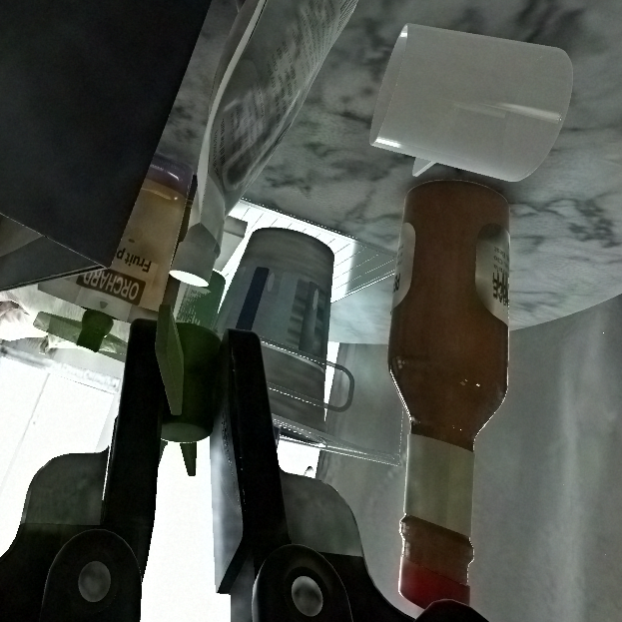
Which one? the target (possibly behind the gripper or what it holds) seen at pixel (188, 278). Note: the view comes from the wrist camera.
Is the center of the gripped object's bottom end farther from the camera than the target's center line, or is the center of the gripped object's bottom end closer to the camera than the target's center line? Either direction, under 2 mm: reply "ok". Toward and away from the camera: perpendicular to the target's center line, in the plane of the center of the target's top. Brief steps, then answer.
Leading end at (183, 336), target at (188, 278)
Gap along the axis ≈ 12.9 mm
Pushed straight on, it lands at (200, 282)
Its miss has a component of 0.2 px closer to the camera
Scale that way ≈ 1.04 px/mm
Offset = 0.2 / 1.04 = 0.2 mm
=> ok

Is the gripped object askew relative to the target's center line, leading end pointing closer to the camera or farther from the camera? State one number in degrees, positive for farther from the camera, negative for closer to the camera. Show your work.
If it were straight, the gripped object would be seen about 82° from end-on
It's seen about 62° from end-on
Its tail end leans 82 - 62 = 20° closer to the camera, so its leading end points farther from the camera
=> 20

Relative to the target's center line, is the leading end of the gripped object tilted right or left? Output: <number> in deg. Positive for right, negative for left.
-13
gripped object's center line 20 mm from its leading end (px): (178, 430)
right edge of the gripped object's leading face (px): (220, 340)
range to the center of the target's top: 12.8 cm
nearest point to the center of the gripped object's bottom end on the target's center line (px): (171, 332)
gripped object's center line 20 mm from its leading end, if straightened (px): (154, 431)
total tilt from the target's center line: 24°
